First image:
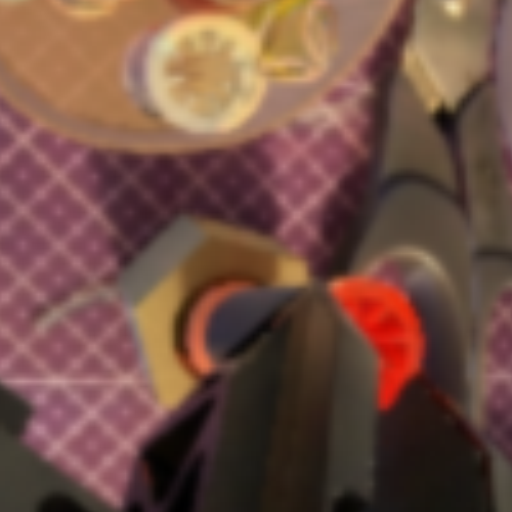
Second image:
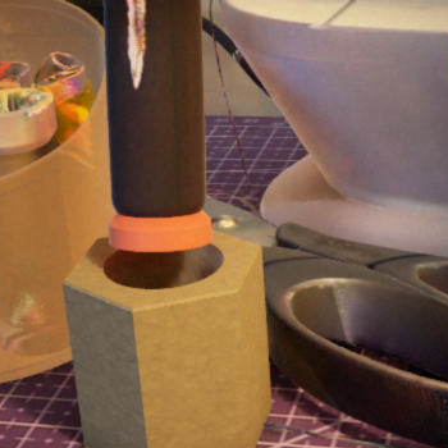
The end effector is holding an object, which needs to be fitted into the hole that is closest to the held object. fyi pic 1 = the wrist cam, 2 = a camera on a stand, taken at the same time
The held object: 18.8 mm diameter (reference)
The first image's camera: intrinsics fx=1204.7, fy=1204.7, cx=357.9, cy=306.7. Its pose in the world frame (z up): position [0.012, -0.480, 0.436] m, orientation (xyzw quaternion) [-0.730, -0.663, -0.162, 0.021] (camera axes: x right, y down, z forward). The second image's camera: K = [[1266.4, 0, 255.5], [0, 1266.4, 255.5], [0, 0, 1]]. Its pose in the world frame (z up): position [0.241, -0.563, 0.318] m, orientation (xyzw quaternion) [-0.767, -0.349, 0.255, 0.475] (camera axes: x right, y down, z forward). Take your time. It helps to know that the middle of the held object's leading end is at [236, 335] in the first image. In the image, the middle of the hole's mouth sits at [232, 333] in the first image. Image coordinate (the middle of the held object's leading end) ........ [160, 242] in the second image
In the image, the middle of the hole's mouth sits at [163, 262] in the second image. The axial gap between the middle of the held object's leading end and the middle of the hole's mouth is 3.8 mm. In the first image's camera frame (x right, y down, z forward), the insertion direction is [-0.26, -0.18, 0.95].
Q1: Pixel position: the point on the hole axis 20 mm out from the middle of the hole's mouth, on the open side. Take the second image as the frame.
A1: [153, 160]
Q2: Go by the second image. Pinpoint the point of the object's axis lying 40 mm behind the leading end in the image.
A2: [153, 20]
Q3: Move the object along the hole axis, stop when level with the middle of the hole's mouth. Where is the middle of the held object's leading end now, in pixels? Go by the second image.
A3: [162, 261]
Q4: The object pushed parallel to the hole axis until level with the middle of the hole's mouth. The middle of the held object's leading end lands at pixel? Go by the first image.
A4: [232, 331]
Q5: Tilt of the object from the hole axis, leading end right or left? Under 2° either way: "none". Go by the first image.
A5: left
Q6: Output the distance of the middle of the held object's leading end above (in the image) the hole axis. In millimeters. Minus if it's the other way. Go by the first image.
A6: 0.4
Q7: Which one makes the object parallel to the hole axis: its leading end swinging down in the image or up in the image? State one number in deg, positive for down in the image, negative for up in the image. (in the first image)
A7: -10
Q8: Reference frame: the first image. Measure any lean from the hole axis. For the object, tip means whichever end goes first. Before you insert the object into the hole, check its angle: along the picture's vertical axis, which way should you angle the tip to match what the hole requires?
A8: Up
